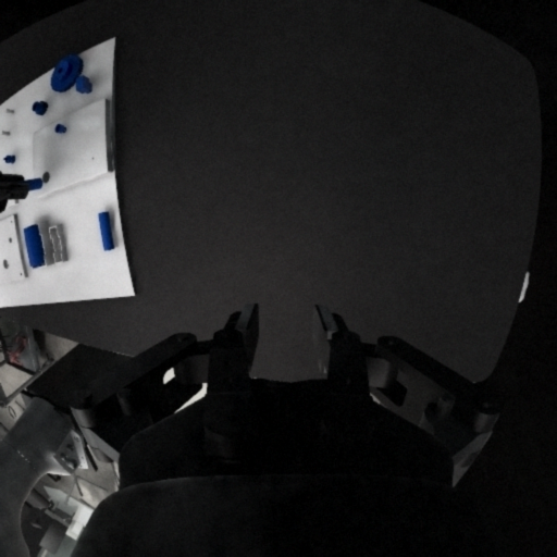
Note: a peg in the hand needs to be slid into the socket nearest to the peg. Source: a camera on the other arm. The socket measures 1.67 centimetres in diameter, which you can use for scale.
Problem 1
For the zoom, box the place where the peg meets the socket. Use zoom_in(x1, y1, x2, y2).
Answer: zoom_in(0, 130, 110, 240)
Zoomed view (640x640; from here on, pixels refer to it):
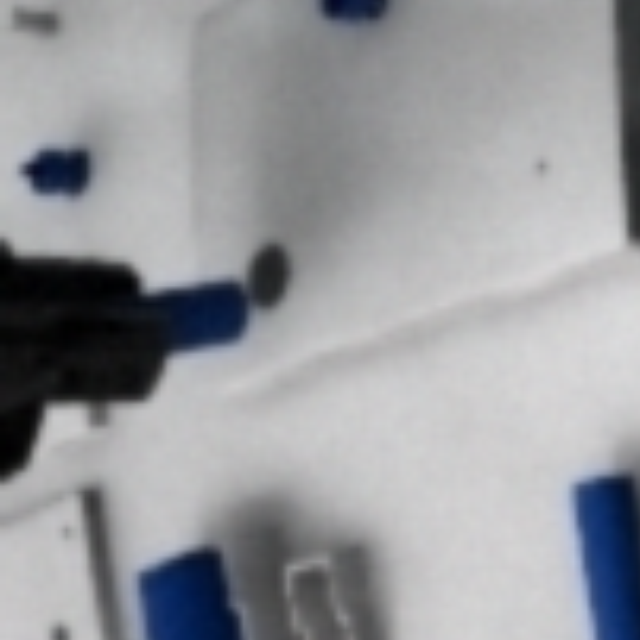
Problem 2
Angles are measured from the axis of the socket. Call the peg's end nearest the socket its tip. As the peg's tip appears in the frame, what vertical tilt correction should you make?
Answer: Tip tilted down
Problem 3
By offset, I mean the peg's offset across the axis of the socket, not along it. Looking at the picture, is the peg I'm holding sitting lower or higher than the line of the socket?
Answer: lower
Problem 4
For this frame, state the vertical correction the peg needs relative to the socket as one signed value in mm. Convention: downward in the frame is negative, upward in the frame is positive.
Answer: +8.6 mm
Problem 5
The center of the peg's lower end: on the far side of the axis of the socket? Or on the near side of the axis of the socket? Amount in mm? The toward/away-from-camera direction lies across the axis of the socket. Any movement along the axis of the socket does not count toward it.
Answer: Can't tell exactly from this view: probably between 1.0 mm to the near side and 11.0 mm to the far side. A closer look or another angle would help.
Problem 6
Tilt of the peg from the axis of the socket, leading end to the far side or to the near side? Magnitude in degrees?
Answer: Can't tell exactly from this view: probably between 24° to the near side and 10° to the far side. I'd look again from closer, or from another side.
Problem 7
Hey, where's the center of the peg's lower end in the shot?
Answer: (235, 310)
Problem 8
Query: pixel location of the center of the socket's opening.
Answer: (268, 276)
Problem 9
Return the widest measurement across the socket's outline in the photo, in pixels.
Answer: 66 px
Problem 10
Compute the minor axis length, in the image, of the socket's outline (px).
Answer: 40 px
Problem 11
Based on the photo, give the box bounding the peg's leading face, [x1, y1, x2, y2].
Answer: [221, 277, 249, 342]
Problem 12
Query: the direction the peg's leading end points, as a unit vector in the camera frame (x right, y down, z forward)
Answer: [0.25, -0.35, 0.90]
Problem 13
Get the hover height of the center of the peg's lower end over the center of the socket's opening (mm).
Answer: 9.2 mm
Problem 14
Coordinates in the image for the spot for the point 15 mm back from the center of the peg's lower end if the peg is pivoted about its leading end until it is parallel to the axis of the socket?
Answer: (193, 310)
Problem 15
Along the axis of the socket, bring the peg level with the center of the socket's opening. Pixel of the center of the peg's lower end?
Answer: (260, 310)
